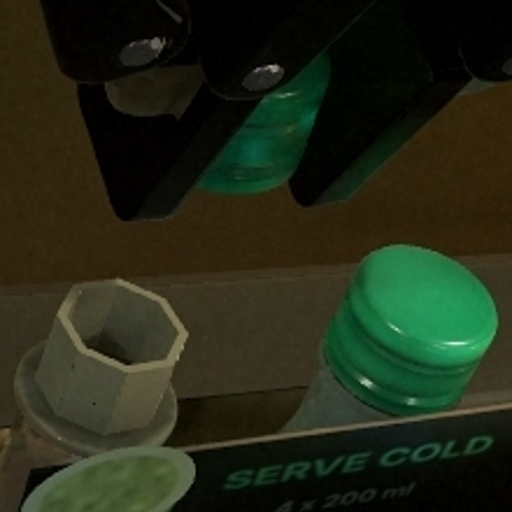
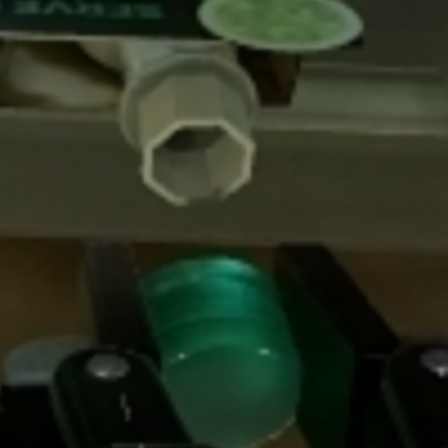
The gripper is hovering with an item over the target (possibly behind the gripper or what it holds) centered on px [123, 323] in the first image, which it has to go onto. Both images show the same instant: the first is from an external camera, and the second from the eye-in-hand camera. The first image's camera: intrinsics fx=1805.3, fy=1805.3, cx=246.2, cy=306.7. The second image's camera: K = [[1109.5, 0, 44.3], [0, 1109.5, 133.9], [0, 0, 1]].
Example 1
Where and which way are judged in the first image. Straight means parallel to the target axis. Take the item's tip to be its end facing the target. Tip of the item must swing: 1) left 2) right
1
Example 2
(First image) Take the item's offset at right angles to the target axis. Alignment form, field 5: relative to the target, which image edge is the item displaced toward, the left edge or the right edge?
Right edge
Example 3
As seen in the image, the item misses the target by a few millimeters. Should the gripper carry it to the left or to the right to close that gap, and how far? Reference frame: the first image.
To the left, 2.3 mm
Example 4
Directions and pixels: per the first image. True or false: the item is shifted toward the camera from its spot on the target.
False
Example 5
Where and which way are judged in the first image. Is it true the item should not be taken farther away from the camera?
Yes
